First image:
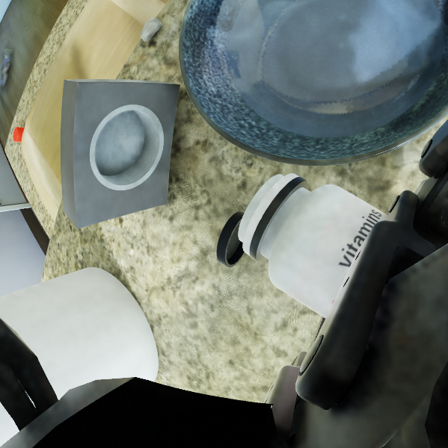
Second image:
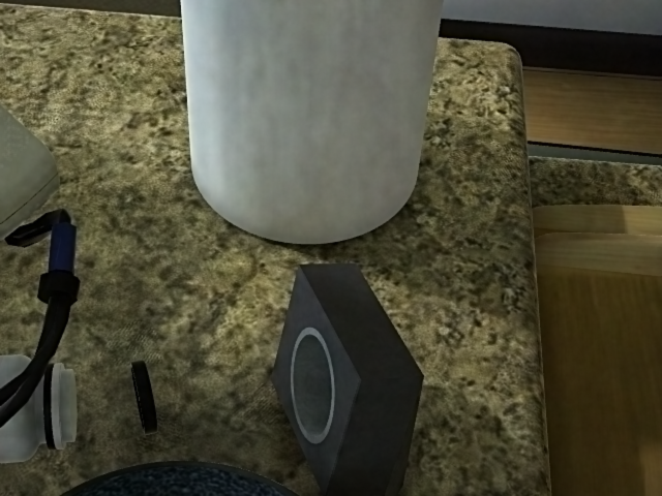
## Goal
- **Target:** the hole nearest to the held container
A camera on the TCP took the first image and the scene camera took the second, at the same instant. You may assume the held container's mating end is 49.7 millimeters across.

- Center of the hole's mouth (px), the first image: [128, 148]
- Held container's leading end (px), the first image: [262, 208]
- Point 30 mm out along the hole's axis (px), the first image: [149, 159]
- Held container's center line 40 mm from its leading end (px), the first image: [340, 256]
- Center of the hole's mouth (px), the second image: [311, 385]
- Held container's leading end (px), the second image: [73, 405]
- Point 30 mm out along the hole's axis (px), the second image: [256, 388]
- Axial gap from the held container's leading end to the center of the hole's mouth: 122.0 mm
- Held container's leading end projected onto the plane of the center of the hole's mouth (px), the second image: [313, 389]
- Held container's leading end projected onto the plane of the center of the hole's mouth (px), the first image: [129, 144]
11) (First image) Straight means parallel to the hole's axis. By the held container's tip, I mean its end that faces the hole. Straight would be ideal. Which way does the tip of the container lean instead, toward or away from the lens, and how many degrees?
Toward the lens, 15°
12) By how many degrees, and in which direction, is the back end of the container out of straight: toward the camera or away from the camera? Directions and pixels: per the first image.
15°, away from the camera
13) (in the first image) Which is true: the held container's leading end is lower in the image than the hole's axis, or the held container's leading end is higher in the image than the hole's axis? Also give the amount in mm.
Higher, 2.7 mm
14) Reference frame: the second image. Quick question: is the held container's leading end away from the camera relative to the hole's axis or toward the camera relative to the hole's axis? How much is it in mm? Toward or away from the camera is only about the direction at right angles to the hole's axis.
Toward, 1.4 mm
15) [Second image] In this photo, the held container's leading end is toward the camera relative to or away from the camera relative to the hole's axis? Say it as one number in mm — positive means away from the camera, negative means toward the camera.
-1.4
